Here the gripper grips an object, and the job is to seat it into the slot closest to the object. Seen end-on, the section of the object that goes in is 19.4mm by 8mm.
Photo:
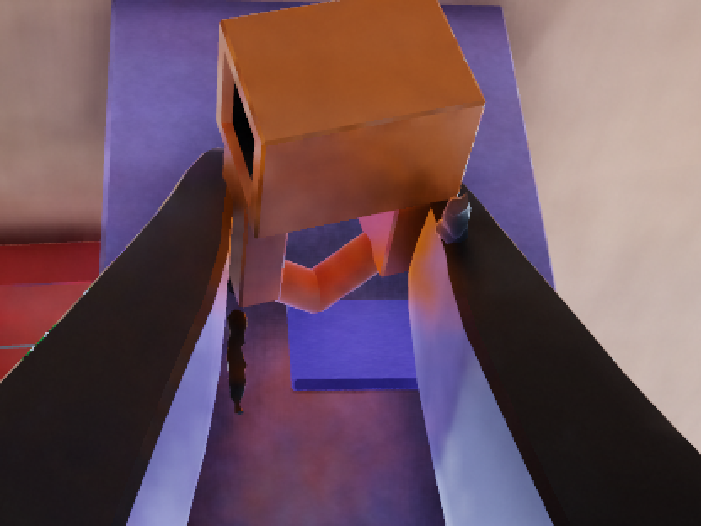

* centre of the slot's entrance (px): [390, 343]
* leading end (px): [312, 301]
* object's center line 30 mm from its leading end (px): [339, 131]
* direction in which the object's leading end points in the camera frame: [-0.08, 0.58, 0.81]
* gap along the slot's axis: 4.3 mm
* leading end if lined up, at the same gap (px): [396, 324]
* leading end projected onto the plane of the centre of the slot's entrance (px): [309, 320]

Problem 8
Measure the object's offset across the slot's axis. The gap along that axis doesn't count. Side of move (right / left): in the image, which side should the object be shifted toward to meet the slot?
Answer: Right

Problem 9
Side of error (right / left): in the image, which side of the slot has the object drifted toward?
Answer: Left

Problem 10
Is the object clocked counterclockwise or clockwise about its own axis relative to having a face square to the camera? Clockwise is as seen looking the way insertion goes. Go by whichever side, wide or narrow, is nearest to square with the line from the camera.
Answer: counterclockwise

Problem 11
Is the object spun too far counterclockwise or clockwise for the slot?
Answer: Counterclockwise

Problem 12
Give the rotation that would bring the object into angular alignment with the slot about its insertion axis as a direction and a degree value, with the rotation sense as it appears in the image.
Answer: clockwise 13.6 deg

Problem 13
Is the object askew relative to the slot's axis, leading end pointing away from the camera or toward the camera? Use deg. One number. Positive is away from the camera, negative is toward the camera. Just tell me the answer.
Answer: 0.0

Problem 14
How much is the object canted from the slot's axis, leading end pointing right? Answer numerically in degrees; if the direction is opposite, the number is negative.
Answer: 0.4

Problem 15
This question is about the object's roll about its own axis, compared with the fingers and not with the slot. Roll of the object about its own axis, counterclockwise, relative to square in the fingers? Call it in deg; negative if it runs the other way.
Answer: 18.7
